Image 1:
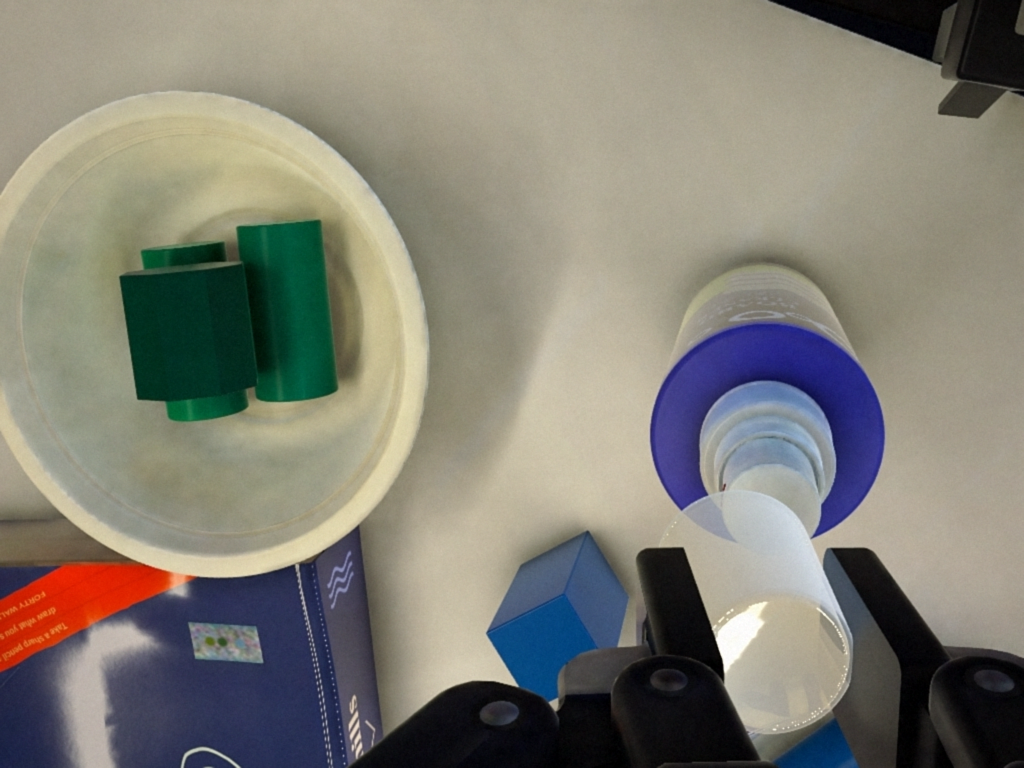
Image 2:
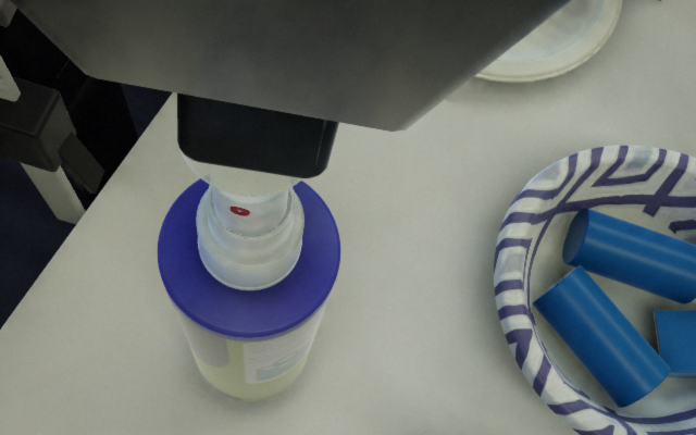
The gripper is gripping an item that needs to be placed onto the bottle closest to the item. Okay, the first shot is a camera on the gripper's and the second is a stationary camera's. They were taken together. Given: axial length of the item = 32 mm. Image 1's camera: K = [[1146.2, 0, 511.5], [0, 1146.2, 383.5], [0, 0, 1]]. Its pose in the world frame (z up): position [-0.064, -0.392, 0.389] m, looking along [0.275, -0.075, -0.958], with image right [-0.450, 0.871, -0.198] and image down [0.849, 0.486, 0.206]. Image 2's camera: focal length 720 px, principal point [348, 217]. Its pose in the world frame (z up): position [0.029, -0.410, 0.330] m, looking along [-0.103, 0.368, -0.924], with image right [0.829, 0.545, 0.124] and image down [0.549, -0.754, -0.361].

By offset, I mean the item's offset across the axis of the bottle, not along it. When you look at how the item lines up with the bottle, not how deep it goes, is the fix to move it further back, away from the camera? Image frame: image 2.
Yes

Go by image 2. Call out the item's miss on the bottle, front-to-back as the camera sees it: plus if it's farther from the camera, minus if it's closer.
-6 mm

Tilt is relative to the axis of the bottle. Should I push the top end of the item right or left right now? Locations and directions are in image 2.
Left

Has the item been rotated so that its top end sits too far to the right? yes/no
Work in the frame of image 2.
yes

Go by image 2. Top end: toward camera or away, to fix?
toward
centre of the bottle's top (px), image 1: [771, 510]
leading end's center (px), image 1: [733, 561]
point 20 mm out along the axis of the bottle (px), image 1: [773, 549]
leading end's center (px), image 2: [248, 139]
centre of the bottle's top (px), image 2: [250, 166]
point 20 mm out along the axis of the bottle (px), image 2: [249, 121]
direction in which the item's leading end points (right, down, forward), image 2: [-0.22, 0.51, 0.83]
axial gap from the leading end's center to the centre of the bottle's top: 25 mm
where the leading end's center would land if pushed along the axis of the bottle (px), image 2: [249, 193]
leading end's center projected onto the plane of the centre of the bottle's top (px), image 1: [735, 512]
